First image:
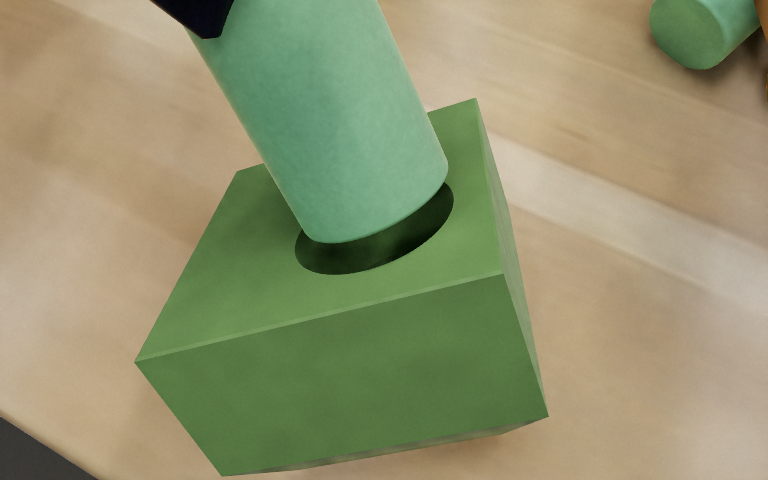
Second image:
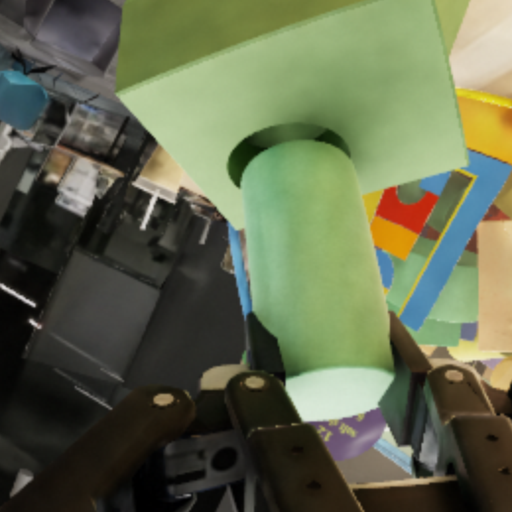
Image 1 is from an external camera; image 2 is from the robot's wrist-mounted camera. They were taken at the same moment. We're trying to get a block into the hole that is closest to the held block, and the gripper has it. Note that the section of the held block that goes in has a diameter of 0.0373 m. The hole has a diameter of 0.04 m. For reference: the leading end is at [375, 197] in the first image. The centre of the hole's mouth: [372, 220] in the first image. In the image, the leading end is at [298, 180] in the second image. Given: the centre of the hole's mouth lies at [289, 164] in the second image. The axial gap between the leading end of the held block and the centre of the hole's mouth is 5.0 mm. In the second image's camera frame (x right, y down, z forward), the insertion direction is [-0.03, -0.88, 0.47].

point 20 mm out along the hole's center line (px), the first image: [341, 147]
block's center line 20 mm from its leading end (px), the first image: [337, 123]
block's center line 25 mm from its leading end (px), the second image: [307, 243]
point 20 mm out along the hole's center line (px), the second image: [296, 216]
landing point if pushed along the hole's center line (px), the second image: [296, 167]
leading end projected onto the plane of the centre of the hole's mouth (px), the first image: [383, 214]
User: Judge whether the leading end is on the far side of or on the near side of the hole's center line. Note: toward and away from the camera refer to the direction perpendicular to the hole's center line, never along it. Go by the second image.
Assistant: far side
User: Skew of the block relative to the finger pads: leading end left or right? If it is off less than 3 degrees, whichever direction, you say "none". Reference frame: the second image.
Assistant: none
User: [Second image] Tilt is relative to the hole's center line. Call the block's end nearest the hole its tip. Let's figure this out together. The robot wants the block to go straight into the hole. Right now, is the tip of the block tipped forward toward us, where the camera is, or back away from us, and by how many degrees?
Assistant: Back away from us, 5 degrees.
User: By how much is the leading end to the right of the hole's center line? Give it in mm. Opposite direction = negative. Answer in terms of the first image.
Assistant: 3
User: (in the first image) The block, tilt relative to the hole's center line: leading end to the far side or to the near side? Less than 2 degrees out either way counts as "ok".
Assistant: near side
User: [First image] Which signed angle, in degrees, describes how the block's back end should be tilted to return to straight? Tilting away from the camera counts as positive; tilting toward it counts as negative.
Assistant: -3°
